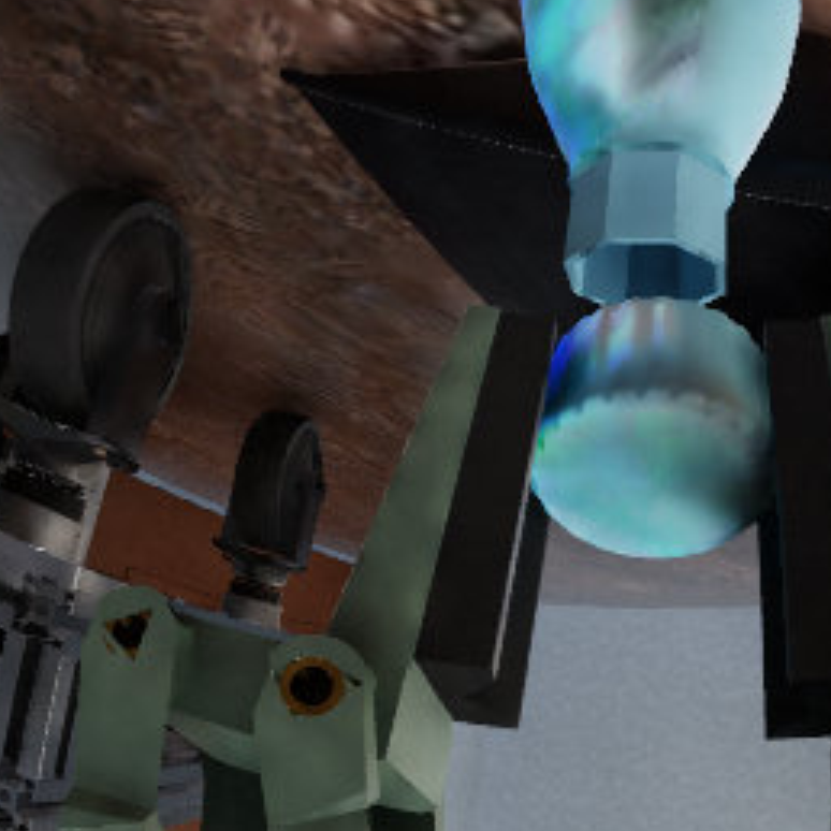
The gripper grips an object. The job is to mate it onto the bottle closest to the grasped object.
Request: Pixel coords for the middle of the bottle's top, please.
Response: (645, 279)
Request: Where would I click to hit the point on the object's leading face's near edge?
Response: (665, 294)
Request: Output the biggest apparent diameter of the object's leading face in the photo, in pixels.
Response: 225 px
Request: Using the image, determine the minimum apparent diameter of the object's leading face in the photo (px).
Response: 172 px
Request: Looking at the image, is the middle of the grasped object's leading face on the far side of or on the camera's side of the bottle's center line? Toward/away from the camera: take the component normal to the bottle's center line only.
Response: Camera's side
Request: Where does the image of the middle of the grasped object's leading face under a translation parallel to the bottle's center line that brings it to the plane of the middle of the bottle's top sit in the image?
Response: (664, 269)
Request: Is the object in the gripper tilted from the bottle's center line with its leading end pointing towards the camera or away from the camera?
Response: Away
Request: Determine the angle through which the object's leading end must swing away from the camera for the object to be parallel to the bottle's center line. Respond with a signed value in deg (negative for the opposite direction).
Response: -31
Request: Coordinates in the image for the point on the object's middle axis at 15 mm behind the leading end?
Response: (654, 460)
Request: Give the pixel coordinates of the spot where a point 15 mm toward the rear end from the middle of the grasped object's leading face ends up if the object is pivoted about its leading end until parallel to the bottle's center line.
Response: (652, 489)
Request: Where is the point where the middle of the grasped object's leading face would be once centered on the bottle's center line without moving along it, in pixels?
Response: (637, 395)
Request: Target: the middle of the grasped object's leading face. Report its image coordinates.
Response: (658, 388)
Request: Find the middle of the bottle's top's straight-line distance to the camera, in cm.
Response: 12.8 cm
